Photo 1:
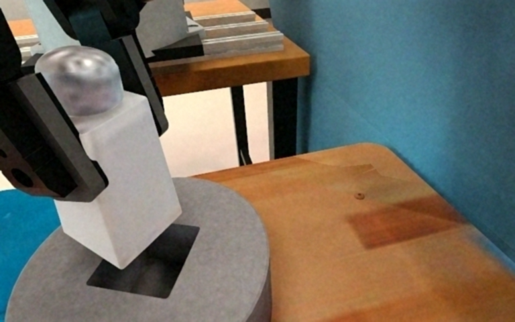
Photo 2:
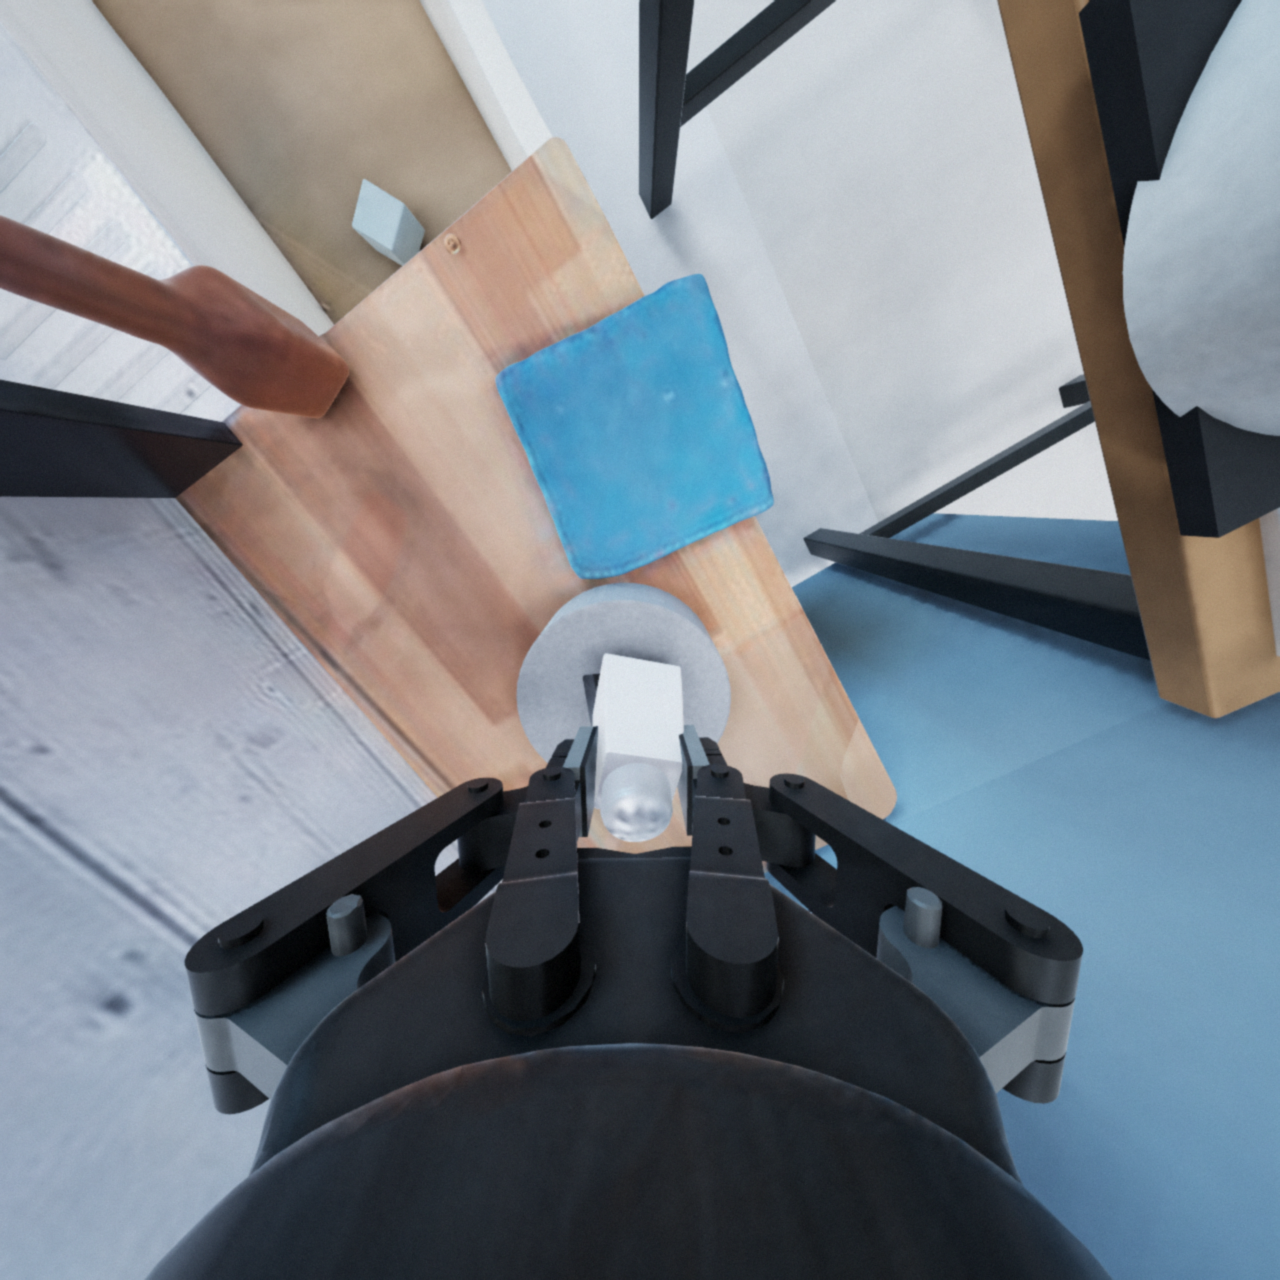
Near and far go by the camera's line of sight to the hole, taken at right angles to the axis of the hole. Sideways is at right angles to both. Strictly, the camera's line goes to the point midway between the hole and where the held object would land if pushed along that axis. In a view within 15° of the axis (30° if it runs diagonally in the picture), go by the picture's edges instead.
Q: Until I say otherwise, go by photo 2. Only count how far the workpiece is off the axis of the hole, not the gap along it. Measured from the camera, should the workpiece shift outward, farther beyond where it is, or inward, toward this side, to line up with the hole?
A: Outward
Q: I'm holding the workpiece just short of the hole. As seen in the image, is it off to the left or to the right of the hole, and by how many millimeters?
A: To the right, 5.1 mm
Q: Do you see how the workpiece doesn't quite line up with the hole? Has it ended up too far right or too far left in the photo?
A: It's ended up too far right.
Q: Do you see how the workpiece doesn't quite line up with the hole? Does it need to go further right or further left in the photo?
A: It needs to go further left.
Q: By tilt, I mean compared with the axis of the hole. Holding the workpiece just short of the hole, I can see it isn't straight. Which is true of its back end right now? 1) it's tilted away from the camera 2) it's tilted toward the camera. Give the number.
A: 1
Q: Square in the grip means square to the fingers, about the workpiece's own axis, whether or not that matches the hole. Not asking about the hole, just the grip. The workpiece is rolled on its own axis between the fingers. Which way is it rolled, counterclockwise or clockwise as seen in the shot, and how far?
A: Clockwise, 12°
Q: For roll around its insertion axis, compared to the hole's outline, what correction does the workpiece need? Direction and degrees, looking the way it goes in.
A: Counterclockwise 18°
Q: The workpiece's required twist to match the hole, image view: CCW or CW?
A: CCW
